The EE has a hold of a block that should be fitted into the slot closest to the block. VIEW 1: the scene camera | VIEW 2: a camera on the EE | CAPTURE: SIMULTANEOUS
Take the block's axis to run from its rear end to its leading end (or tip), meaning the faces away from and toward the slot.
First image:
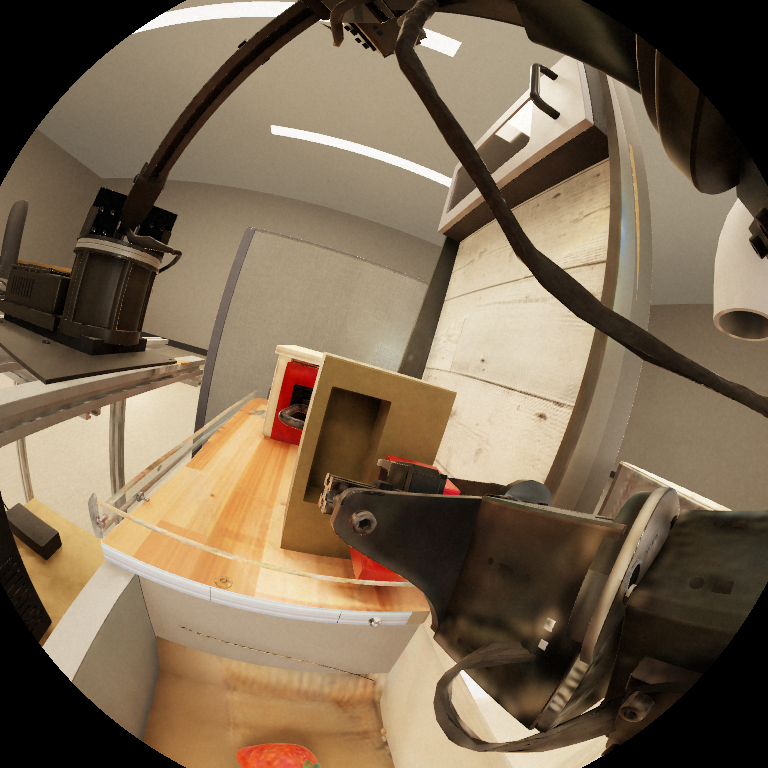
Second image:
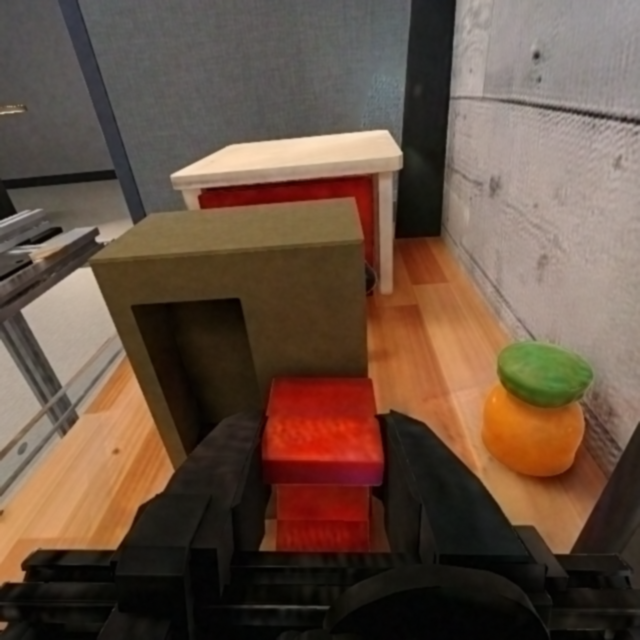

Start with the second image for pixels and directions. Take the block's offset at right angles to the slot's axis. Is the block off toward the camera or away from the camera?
away from the camera
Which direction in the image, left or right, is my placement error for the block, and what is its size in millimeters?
Right, 37.7 mm
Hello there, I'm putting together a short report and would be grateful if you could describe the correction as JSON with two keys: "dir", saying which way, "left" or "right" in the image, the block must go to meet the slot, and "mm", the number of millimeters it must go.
{"dir": "left", "mm": 37.7}
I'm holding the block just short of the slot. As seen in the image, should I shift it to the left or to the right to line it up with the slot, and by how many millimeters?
To the left, 37.7 mm
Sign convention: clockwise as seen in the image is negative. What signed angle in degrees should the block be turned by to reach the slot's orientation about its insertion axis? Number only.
4
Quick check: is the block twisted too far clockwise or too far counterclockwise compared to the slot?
clockwise
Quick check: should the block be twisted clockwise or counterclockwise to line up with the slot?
counterclockwise
